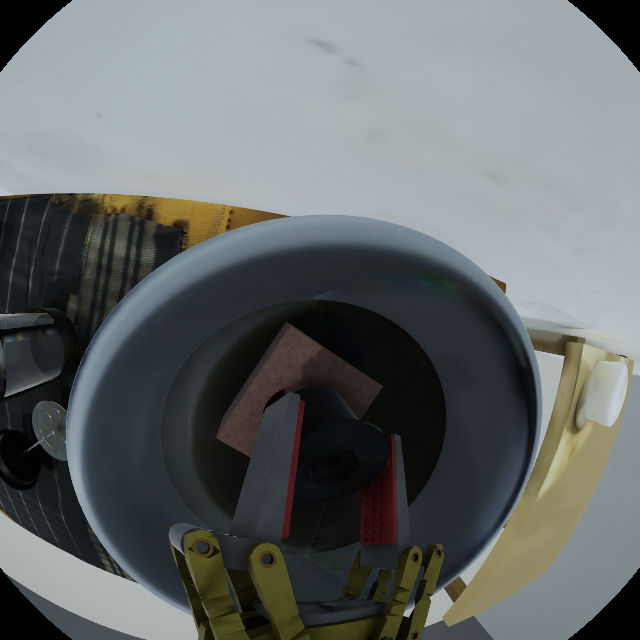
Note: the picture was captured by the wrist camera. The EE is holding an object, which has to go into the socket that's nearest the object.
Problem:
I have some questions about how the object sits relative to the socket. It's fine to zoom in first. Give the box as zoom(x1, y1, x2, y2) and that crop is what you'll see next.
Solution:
zoom(220, 290, 390, 460)
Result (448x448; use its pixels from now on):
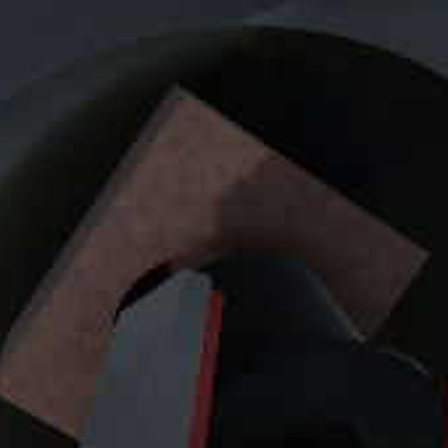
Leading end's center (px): [245, 321]
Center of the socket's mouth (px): [205, 340]
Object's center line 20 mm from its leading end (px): [267, 379]
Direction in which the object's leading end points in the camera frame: [-0.24, -0.30, 0.92]
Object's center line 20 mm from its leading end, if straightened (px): [263, 358]
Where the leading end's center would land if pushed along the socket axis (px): [239, 310]
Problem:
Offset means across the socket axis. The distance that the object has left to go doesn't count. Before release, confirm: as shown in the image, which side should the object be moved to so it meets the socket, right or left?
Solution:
Left
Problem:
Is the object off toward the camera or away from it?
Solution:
toward
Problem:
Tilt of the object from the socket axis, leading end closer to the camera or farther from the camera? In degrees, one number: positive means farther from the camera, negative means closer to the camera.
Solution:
-15
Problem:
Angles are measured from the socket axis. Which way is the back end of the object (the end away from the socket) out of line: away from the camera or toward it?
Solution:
Away from the camera
